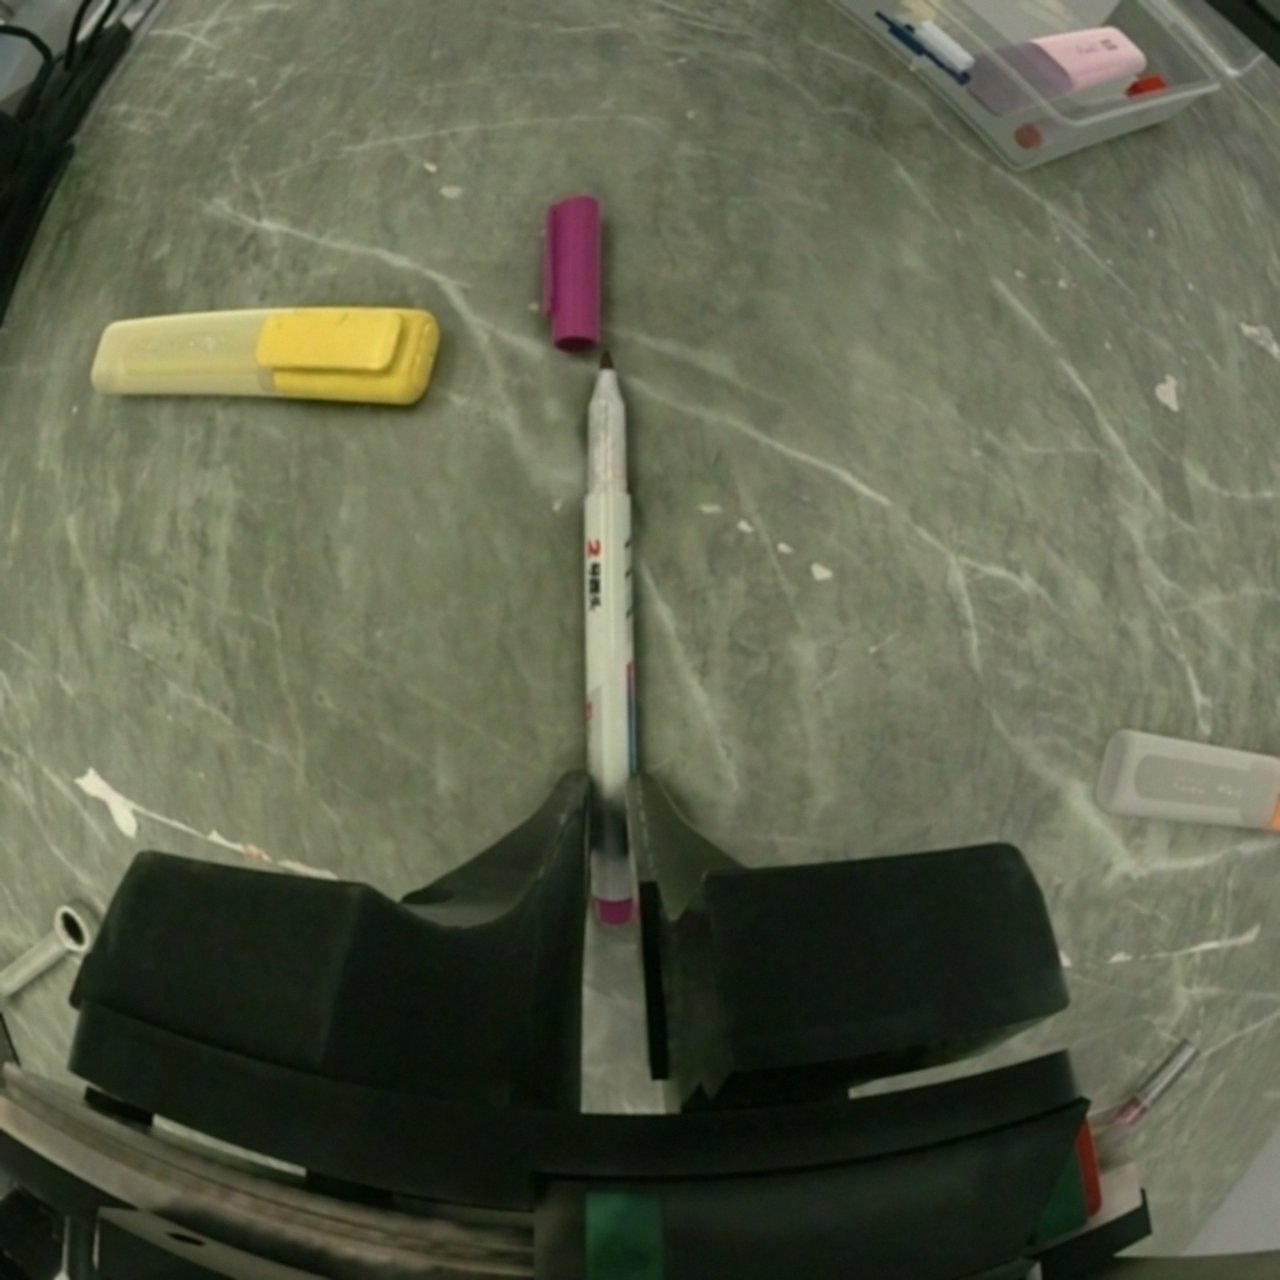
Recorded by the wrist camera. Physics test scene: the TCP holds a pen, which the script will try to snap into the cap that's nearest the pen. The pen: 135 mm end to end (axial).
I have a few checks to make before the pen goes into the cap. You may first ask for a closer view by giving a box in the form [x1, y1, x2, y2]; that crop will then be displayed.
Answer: [520, 300, 680, 460]
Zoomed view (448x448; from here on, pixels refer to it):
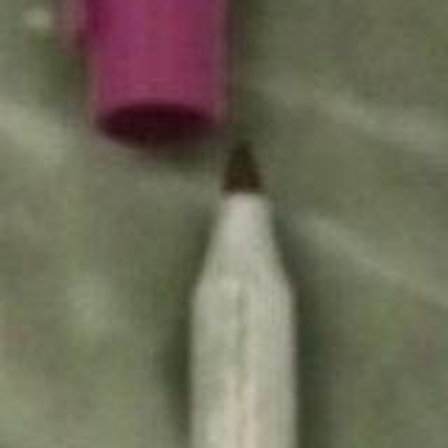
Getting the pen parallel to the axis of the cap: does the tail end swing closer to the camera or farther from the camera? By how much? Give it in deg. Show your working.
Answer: If it were straight, the pen would be seen about 67° from end-on
It's seen about 67° from end-on
Its tail end leans 67 - 67 = 0°
Answer: 0°
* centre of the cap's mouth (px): (156, 125)
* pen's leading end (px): (242, 142)
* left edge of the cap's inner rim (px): (100, 127)
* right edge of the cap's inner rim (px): (212, 124)
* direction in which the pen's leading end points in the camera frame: [-0.01, -1.00, -0.06]
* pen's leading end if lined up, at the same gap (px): (156, 145)
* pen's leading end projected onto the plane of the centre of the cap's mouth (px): (242, 122)
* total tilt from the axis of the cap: 1°
